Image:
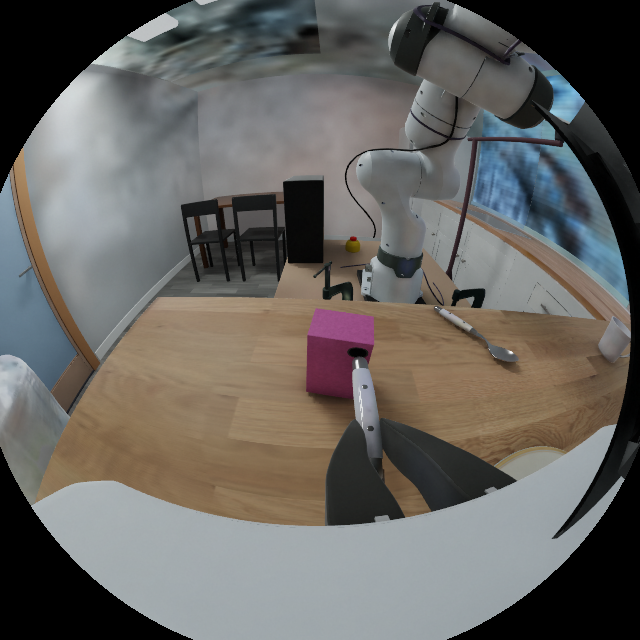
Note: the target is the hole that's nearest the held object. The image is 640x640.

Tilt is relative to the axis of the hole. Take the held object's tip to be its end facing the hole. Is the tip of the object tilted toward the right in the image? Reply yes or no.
no

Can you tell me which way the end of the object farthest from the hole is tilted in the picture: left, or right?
Right
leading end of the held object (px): [358, 357]
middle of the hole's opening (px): [357, 352]
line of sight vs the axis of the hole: 45 deg
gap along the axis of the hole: 10.3 mm
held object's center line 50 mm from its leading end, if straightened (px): [354, 411]
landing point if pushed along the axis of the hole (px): [359, 348]
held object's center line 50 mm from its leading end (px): [366, 410]

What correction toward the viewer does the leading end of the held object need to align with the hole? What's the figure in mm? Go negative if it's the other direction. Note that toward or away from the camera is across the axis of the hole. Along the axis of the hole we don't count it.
-5.0

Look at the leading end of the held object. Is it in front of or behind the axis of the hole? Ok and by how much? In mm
in front, 5.0 mm
